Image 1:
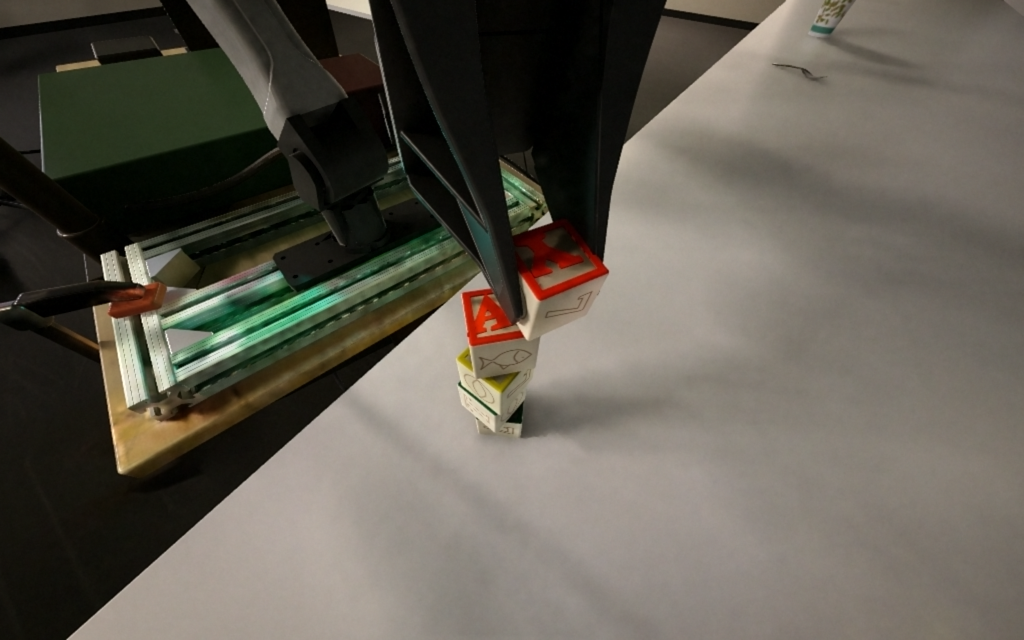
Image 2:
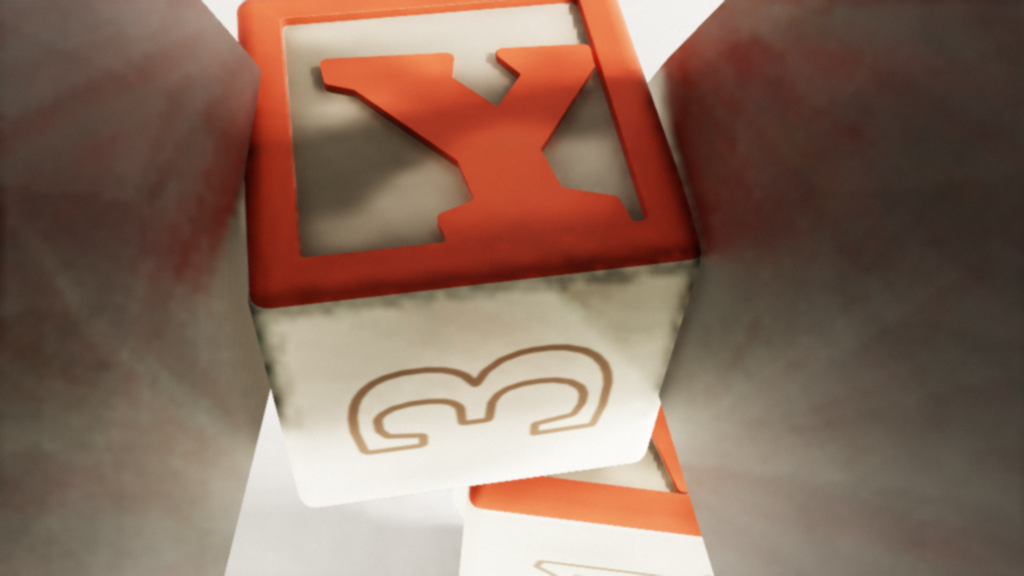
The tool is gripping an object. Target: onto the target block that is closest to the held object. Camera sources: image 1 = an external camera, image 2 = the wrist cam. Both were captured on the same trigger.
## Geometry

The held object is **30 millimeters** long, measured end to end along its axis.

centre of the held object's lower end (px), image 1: [540, 301]
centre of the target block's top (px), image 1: [499, 311]
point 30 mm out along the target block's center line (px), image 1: [498, 259]
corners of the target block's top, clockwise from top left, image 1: [460, 290], [525, 282], [542, 334], [468, 346]
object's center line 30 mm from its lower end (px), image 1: [553, 255]
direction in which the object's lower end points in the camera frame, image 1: [-0.08, 0.51, 0.86]
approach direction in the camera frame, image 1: [-0.03, 0.60, 0.80]
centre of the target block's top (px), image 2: [645, 375]
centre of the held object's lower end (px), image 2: [453, 344]
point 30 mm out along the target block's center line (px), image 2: [715, 200]
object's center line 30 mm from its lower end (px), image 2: [453, 115]
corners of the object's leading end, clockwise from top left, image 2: [282, 237], [576, 206], [648, 466], [301, 515]
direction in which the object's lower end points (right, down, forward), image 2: [-0.04, 0.59, 0.81]
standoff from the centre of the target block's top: 2 mm
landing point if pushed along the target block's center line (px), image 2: [453, 354]
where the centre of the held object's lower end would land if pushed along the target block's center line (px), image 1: [539, 304]
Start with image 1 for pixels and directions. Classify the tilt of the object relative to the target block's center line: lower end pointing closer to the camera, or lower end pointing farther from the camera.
farther
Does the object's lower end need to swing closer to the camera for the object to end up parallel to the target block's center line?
yes
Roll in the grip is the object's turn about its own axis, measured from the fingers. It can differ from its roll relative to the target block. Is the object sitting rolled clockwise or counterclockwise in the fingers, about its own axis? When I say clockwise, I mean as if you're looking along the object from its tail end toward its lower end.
counterclockwise
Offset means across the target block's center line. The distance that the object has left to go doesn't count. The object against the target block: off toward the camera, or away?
away
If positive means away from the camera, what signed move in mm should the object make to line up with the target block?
-6 mm
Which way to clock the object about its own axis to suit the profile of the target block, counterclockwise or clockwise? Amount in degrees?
clockwise, 16 degrees
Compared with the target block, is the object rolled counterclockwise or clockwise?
counterclockwise
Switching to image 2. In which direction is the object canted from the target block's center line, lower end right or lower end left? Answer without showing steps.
right
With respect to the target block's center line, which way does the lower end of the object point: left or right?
right
